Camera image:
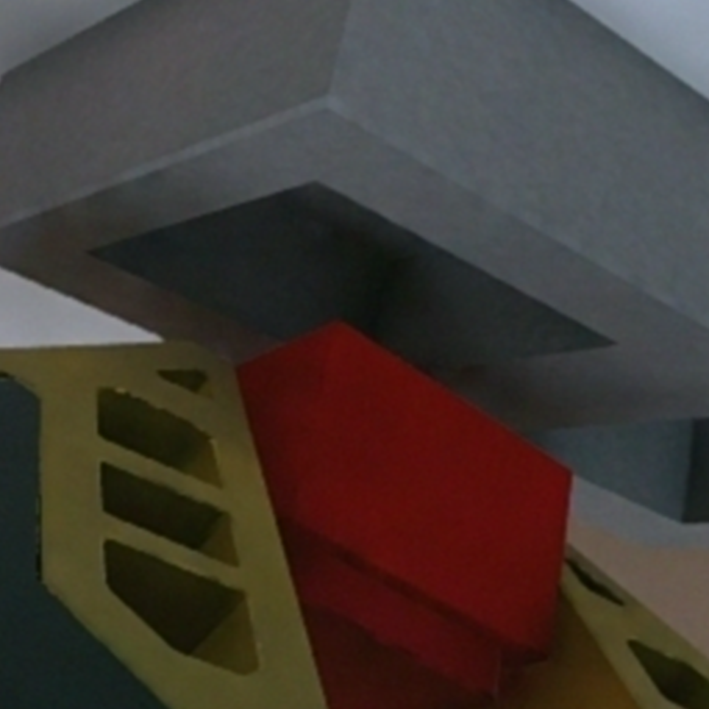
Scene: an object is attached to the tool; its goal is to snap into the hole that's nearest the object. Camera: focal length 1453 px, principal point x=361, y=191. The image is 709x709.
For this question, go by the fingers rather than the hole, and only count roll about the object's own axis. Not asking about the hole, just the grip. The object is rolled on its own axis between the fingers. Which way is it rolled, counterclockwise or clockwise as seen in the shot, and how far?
Clockwise, 8°
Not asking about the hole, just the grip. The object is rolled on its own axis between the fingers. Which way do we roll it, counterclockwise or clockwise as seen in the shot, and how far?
Counterclockwise, 8°
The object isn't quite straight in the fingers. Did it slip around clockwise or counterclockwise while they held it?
It slipped around clockwise, 8 degrees.
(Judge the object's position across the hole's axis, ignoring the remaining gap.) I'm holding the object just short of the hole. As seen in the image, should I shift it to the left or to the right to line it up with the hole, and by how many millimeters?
To the left, 3.9 mm
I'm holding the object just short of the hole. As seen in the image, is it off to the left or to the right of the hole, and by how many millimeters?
To the right, 3.9 mm
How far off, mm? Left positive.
-3.9 mm
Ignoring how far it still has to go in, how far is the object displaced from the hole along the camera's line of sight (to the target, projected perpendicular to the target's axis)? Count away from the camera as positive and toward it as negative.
+14.8 mm
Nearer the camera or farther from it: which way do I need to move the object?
Nearer the camera.
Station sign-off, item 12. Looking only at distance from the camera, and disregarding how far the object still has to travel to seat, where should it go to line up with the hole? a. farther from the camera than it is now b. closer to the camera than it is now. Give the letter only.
b
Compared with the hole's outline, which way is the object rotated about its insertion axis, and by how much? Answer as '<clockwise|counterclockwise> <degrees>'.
counterclockwise 2
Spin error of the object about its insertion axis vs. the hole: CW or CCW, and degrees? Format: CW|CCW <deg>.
CCW 2
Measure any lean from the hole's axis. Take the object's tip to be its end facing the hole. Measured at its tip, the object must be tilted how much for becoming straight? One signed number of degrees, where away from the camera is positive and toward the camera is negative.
-13°
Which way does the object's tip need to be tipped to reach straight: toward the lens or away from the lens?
Toward the lens, by 13°.
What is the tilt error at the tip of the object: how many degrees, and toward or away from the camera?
13° away from the camera
